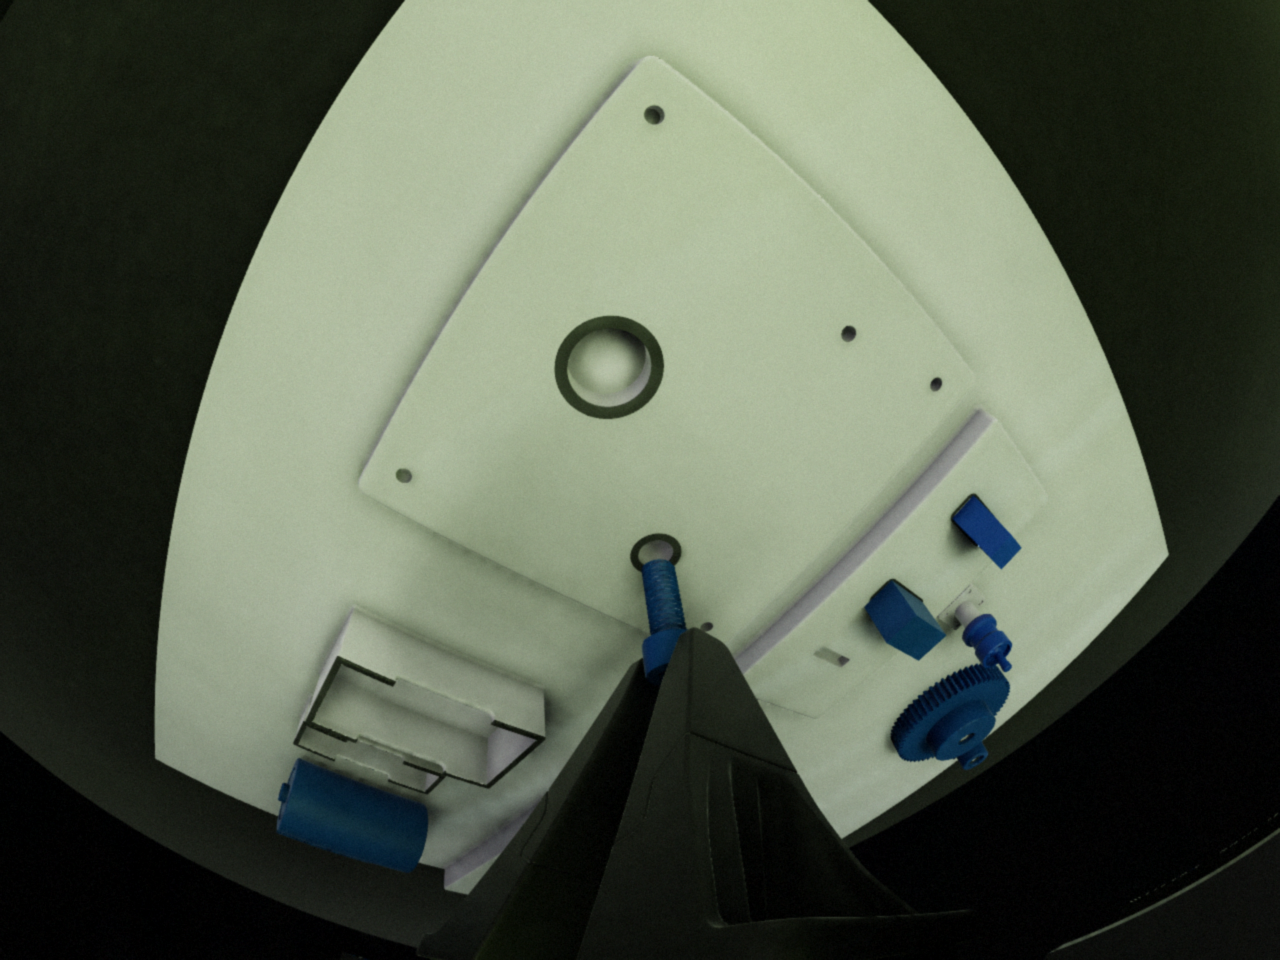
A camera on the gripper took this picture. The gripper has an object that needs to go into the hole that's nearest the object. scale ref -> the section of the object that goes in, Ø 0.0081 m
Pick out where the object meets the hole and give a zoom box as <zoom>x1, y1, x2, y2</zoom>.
<zoom>580, 510, 740, 670</zoom>
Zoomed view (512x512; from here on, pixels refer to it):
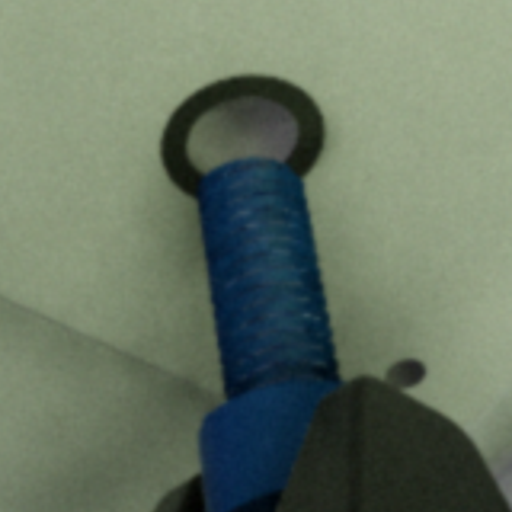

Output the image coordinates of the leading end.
(250, 189)

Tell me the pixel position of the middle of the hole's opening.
(243, 142)

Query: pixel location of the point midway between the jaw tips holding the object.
(316, 442)

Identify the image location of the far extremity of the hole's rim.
(254, 184)

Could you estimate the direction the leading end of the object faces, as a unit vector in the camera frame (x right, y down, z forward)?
[-0.11, -0.70, 0.71]

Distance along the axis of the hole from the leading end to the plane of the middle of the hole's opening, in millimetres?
5.2 mm

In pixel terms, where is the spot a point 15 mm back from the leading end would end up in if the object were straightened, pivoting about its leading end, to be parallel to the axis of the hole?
(286, 326)

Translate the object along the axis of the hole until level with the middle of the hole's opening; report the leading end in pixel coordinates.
(238, 146)

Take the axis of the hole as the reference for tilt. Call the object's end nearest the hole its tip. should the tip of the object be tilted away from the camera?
yes
